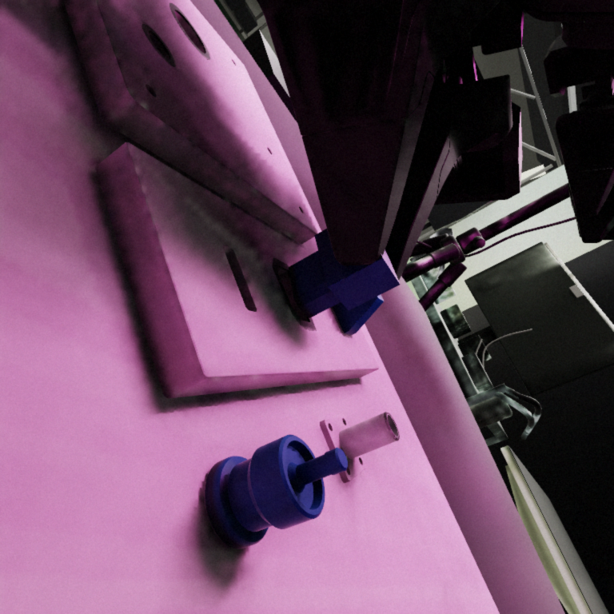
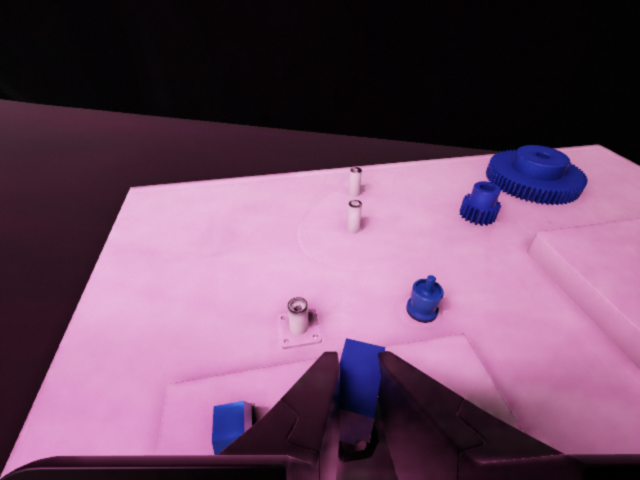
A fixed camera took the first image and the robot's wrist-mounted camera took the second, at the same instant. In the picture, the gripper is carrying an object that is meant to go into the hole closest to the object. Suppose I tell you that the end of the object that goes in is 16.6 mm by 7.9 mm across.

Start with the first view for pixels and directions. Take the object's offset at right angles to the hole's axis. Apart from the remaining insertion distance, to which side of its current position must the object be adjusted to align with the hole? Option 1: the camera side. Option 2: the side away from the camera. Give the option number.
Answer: 2

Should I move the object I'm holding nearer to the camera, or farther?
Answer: I should move it farther.

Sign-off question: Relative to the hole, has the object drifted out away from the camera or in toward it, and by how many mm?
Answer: In toward the camera, 0.7 mm
